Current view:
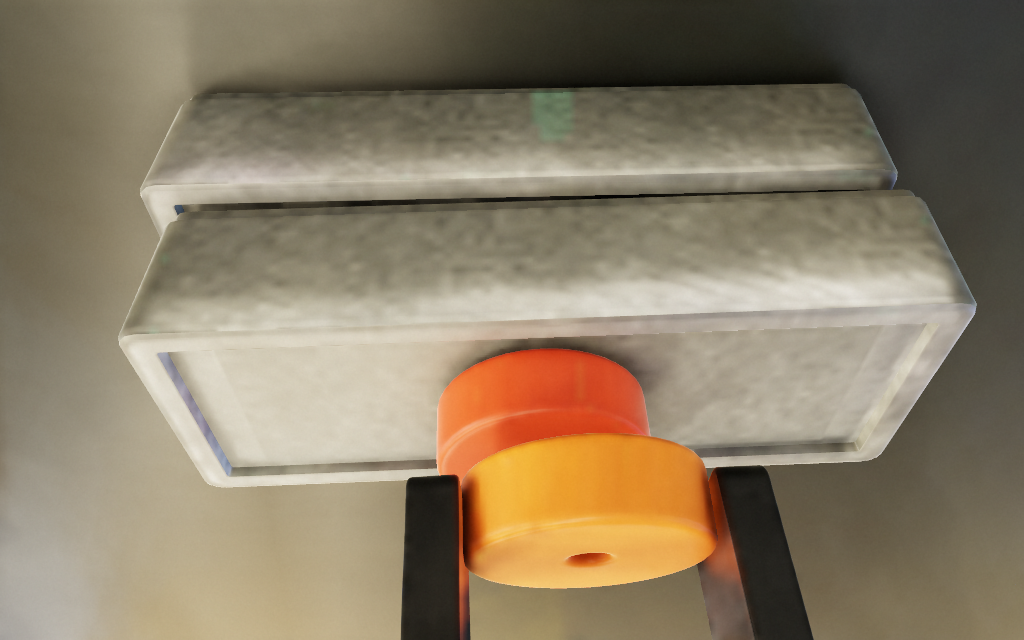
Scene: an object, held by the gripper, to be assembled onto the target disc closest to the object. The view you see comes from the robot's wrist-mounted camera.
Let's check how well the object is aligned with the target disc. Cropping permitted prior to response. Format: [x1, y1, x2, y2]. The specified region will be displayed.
[320, 40, 920, 640]
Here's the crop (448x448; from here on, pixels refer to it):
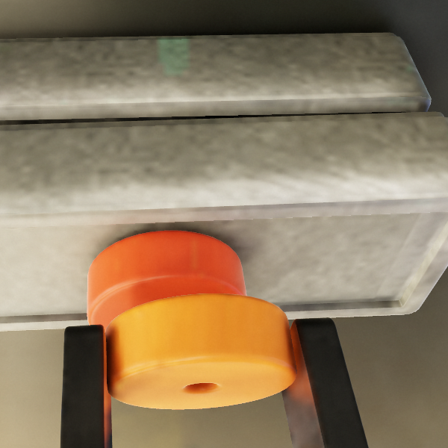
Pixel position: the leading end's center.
(195, 326)
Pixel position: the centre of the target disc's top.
(167, 320)
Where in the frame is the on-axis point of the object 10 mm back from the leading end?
(200, 379)
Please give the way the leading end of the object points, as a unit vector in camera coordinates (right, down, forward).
[-0.05, -0.86, 0.50]
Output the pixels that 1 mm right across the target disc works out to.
4.8
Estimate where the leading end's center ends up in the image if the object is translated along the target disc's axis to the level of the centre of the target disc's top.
(192, 289)
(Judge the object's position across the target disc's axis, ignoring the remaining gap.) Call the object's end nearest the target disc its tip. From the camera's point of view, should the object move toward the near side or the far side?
Toward the far side.
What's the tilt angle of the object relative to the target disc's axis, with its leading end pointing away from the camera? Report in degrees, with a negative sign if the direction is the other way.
-8
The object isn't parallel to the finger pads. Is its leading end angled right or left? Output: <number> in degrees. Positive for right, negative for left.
0
